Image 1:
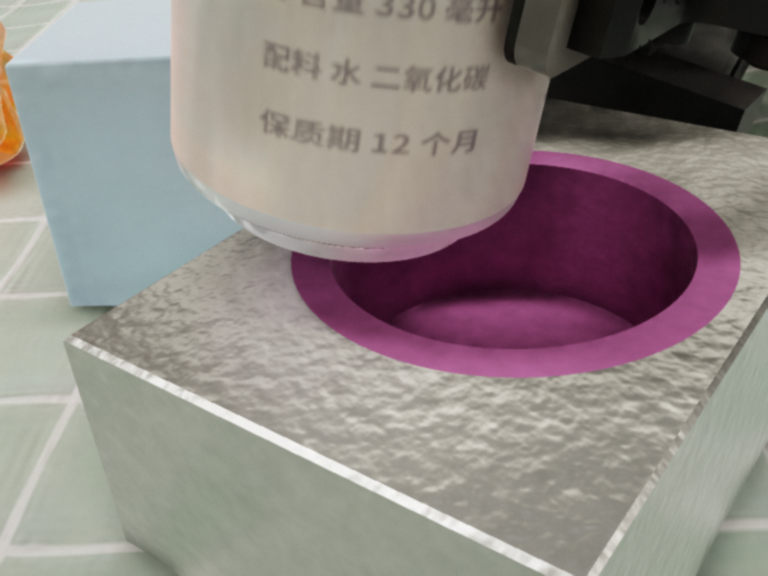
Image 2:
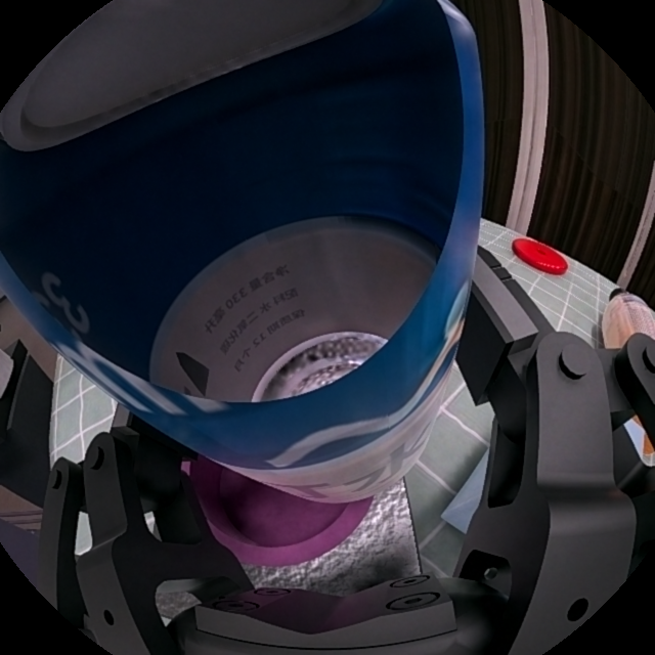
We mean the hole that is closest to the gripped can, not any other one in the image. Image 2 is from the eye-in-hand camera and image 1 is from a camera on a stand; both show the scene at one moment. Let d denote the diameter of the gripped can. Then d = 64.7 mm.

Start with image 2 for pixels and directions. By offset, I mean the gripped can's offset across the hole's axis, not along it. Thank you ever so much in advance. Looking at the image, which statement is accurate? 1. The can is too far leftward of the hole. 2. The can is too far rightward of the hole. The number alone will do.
2
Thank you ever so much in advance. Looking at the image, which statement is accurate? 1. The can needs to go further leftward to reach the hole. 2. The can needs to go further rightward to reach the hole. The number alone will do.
1
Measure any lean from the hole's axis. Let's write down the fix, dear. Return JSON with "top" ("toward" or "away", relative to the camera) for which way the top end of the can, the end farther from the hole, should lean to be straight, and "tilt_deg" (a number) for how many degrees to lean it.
{"top": "away", "tilt_deg": 3}
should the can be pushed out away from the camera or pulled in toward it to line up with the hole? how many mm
pulled in toward the camera, 4.9 mm
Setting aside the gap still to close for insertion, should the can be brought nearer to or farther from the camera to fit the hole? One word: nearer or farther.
nearer
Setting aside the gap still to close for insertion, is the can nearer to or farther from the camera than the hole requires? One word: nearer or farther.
farther
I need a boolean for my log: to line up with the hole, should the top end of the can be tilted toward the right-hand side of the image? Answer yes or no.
yes
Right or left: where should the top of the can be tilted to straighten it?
right
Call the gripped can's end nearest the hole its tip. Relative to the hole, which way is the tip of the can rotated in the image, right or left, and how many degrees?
Right, 11 degrees
